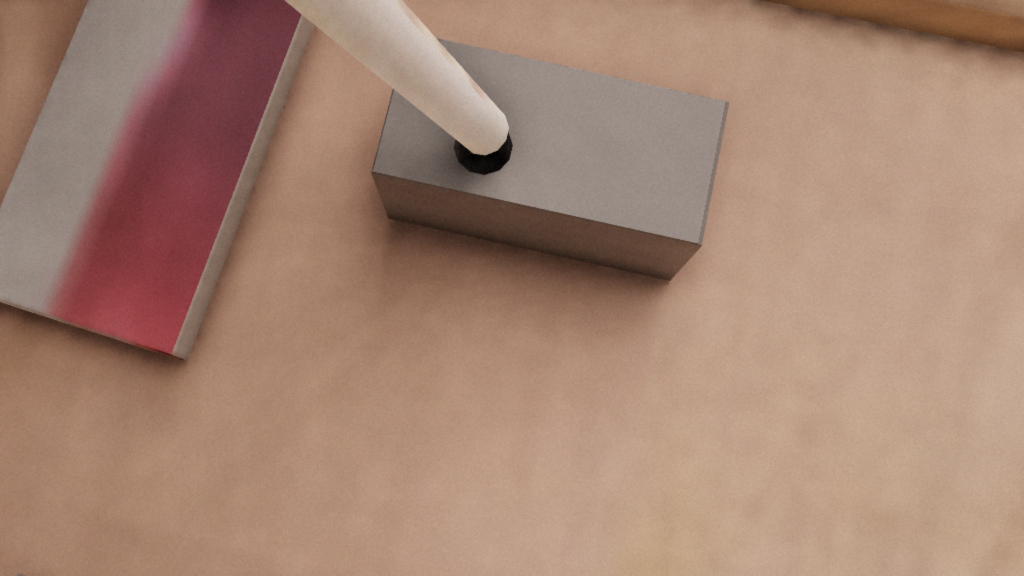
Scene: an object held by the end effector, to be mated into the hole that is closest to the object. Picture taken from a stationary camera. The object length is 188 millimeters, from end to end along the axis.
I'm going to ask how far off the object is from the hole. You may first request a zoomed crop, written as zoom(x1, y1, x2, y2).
zoom(390, 30, 570, 210)
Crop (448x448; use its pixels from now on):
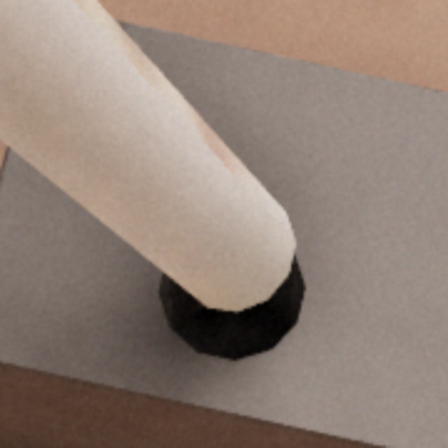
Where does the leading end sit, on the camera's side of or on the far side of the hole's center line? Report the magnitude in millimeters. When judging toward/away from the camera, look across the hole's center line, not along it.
0.4 mm to the far side
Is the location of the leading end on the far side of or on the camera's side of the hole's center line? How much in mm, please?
0.4 mm to the far side
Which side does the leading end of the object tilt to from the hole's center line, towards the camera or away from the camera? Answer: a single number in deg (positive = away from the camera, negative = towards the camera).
0
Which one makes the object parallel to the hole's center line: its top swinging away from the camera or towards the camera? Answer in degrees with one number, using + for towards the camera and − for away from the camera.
0
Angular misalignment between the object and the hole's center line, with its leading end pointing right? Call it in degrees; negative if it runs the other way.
19
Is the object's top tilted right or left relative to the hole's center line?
Left
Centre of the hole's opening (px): [232, 289]
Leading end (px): [235, 251]
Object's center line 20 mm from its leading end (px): [130, 150]
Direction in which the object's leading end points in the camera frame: [0.30, 0.16, 0.94]
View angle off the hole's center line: 18°
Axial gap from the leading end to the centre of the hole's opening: 6.9 mm
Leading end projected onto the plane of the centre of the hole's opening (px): [236, 283]
